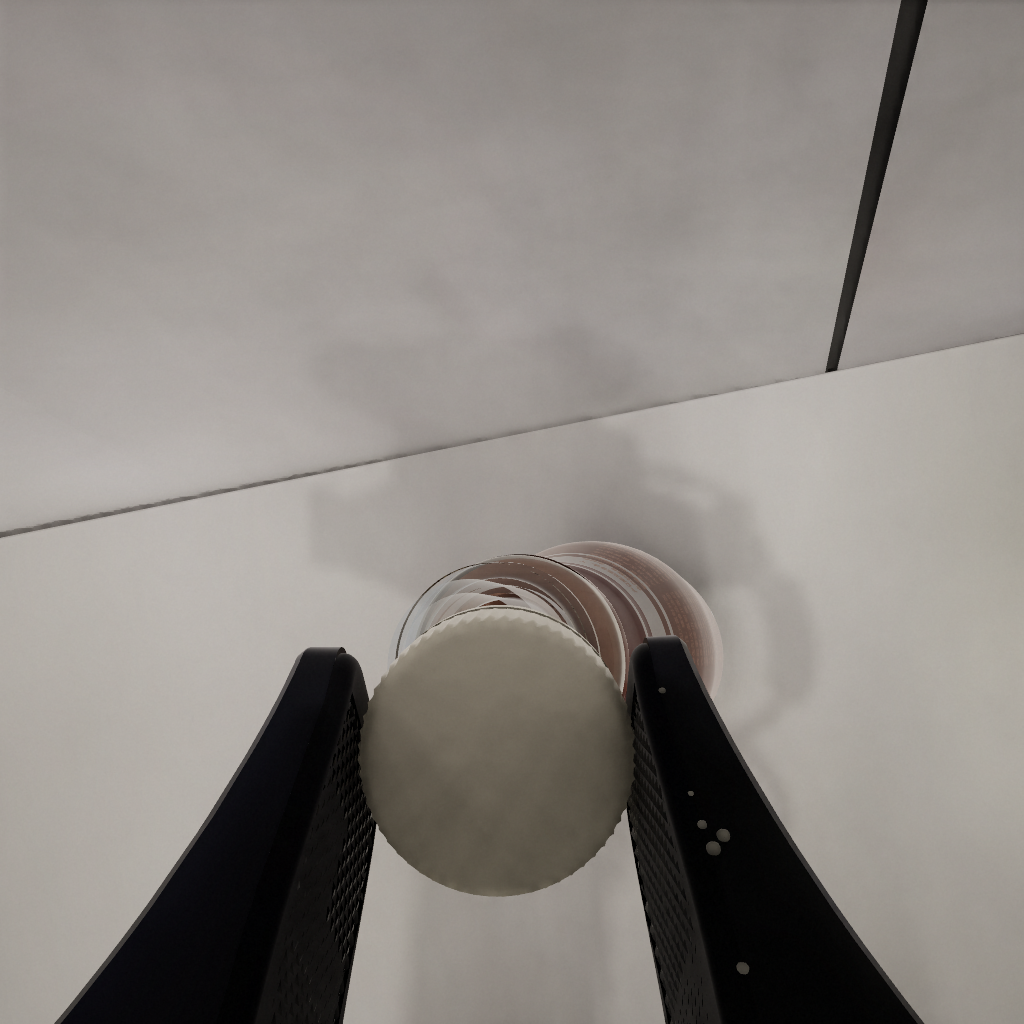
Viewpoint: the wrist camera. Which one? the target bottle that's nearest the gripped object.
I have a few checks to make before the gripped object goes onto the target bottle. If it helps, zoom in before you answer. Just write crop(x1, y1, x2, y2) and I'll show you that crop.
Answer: crop(260, 504, 780, 1024)
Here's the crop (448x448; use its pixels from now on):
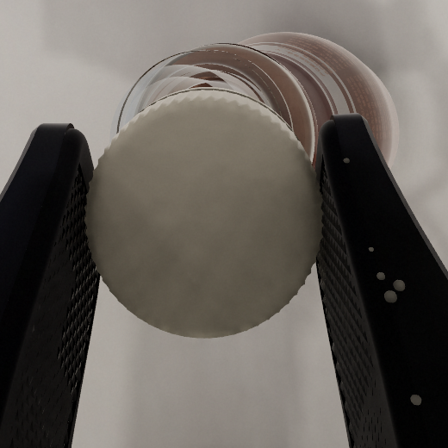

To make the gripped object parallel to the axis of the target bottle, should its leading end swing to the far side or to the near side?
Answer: near side

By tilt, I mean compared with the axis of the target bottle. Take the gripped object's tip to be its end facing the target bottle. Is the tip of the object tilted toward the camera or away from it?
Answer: away

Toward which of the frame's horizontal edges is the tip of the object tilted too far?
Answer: Toward the top edge

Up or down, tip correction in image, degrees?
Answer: Down 9°

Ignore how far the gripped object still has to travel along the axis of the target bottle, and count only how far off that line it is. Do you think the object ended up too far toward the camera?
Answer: Yes

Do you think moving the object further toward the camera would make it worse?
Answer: Yes

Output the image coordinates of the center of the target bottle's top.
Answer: (178, 140)

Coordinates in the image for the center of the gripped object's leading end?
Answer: (207, 192)

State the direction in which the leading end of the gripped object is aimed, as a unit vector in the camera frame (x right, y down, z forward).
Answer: [0.02, 0.04, 1.00]

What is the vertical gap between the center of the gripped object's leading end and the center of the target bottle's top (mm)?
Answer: 9.2

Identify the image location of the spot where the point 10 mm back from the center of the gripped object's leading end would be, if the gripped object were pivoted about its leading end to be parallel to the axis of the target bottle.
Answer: (185, 199)

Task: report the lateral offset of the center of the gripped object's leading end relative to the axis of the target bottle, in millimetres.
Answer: 11.0
